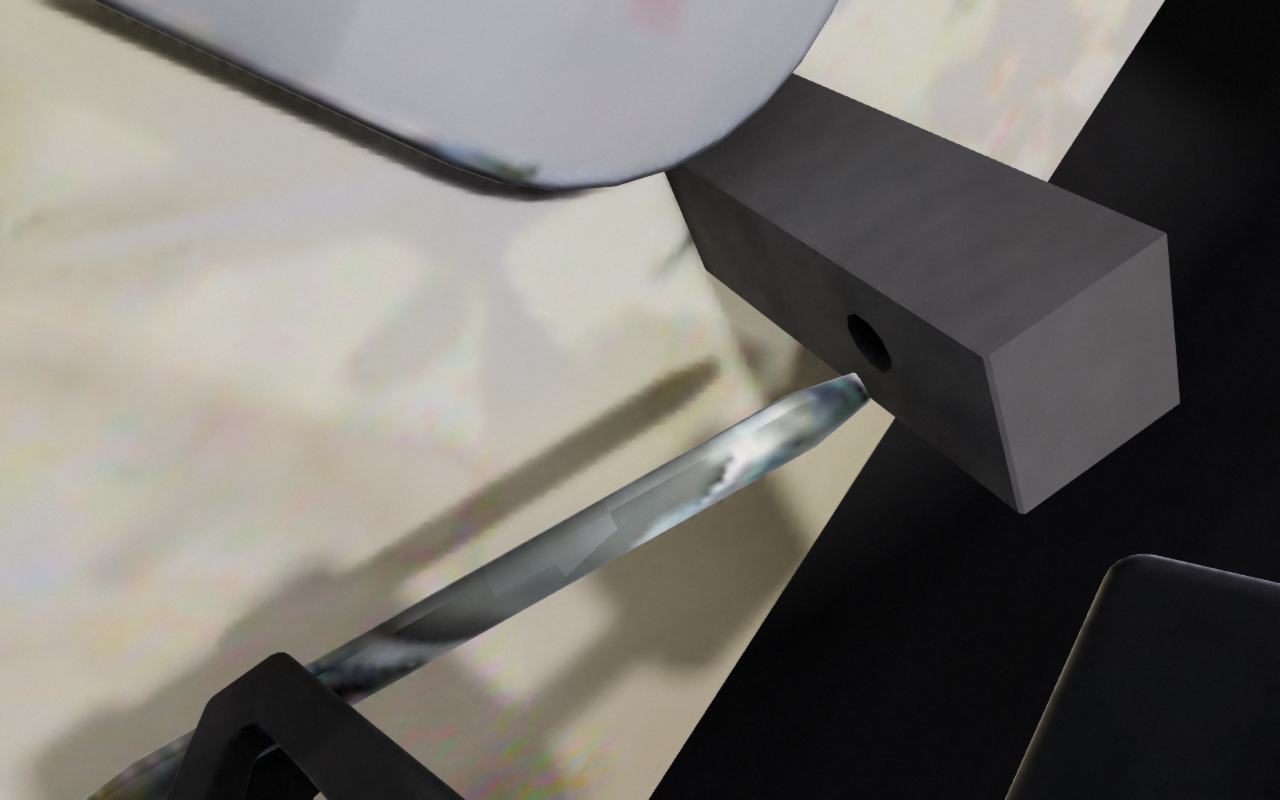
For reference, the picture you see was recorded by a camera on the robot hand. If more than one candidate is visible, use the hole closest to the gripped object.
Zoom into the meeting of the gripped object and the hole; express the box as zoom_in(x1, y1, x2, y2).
zoom_in(670, 240, 1030, 600)
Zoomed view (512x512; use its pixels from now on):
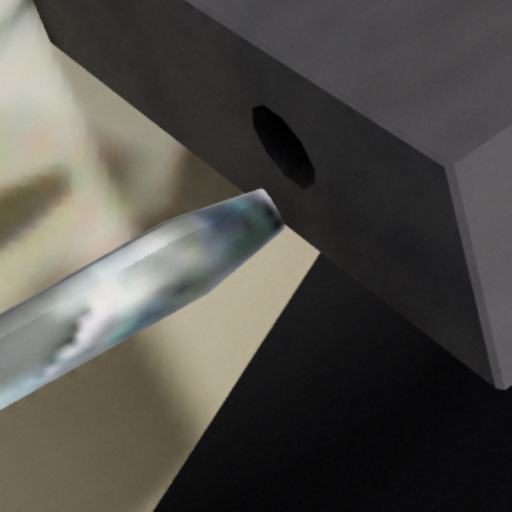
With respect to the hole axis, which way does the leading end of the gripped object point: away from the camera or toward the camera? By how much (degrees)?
Toward, 10°
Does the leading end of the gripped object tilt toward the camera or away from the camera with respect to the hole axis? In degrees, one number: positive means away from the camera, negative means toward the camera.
-10
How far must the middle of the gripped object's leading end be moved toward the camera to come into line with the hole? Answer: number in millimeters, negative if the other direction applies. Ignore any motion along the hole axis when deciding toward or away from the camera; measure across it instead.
-0.1
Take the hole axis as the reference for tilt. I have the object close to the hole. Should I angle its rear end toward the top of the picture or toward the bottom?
Bottom
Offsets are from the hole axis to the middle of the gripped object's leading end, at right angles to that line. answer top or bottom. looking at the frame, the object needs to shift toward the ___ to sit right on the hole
top
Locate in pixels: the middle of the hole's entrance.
[283, 147]
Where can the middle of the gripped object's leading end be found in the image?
[273, 208]
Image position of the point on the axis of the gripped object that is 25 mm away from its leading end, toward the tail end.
[71, 321]
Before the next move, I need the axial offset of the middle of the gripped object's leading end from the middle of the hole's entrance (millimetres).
4.9 mm
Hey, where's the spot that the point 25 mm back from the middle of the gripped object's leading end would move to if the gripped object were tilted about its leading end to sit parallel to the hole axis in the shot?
[84, 336]
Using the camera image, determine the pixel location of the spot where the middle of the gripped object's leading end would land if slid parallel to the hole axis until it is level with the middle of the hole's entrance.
[309, 183]
